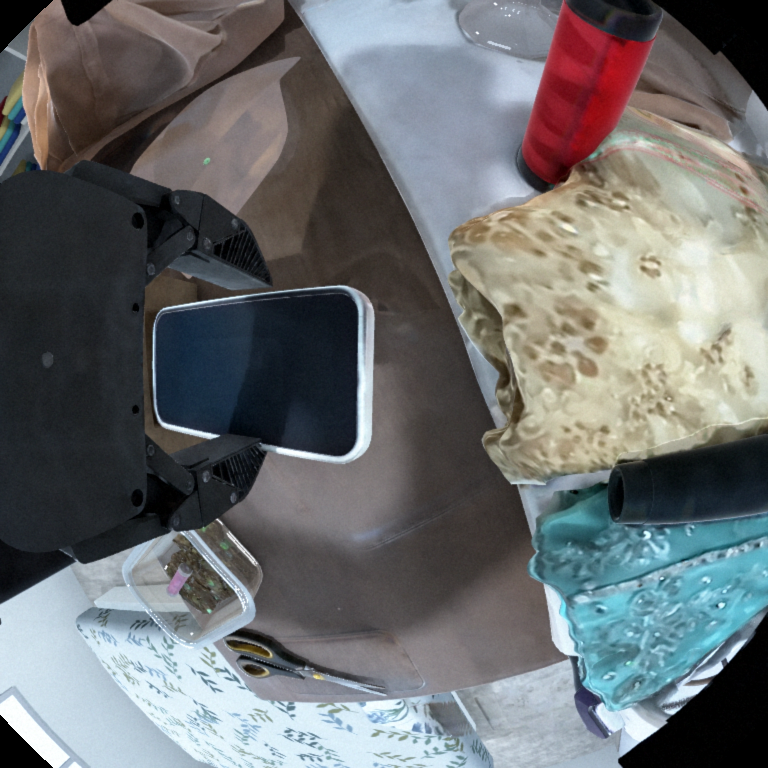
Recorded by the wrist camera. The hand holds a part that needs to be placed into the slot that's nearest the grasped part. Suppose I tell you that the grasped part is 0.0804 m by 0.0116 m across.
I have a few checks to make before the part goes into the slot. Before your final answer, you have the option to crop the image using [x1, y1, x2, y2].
[80, 120, 470, 510]
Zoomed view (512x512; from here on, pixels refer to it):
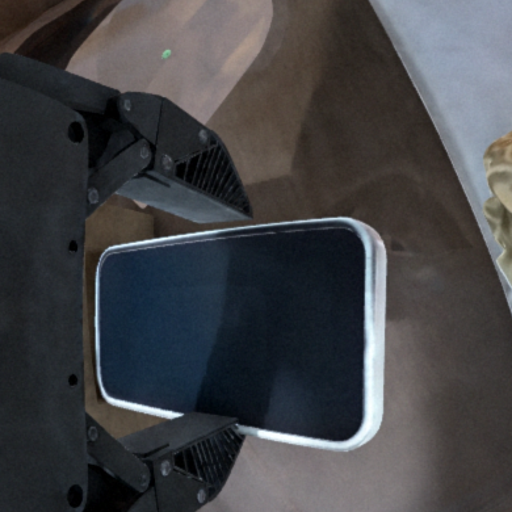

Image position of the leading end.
[102, 325]

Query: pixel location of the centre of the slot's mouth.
[98, 325]

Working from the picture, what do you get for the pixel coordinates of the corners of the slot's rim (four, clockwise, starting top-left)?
[84, 246], [103, 248], [116, 400], [97, 405]

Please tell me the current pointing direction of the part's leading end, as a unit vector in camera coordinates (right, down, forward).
[-0.94, -0.05, 0.34]

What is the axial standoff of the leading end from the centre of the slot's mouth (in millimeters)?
4.1 mm

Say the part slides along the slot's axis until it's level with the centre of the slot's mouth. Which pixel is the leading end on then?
[97, 326]

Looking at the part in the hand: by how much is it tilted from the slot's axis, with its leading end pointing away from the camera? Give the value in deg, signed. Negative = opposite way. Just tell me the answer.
11

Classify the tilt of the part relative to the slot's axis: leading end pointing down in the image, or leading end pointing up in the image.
up

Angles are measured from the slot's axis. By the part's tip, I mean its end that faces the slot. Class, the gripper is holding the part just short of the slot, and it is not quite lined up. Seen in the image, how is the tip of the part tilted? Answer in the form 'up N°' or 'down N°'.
up 5°

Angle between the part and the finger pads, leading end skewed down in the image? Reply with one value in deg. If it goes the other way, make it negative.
-1

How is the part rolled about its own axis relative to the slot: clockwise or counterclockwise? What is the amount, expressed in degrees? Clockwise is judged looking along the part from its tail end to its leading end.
clockwise, 1°
